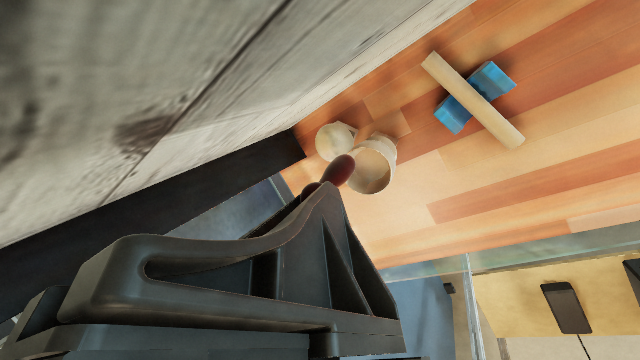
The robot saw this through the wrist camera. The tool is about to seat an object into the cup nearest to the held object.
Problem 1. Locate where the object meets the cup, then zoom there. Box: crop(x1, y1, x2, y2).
crop(260, 60, 420, 220)
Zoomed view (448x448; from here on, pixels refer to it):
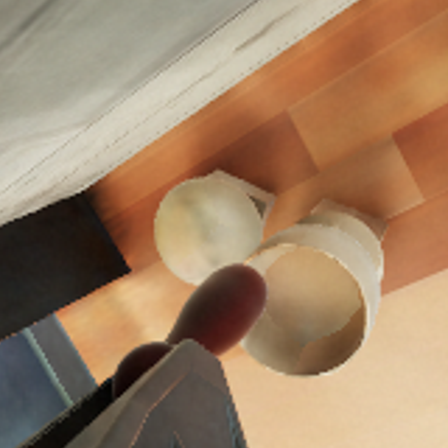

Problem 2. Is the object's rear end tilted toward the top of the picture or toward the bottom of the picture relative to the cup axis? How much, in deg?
1° up

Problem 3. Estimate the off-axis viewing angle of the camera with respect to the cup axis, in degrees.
25

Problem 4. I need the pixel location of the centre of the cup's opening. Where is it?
(294, 314)

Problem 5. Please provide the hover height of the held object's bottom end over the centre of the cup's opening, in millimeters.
24.6

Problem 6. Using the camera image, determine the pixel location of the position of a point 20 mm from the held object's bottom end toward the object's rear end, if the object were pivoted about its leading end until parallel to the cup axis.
(217, 315)

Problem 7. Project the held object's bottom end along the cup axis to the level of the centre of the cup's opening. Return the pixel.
(263, 265)

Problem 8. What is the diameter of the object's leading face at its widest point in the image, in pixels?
59

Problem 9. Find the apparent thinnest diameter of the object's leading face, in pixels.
54

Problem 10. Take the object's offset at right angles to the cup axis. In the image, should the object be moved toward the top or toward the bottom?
Bottom

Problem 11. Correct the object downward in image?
Yes

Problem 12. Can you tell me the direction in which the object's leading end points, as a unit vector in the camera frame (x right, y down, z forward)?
[0.37, -0.37, 0.85]

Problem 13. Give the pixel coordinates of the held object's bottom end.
(240, 290)
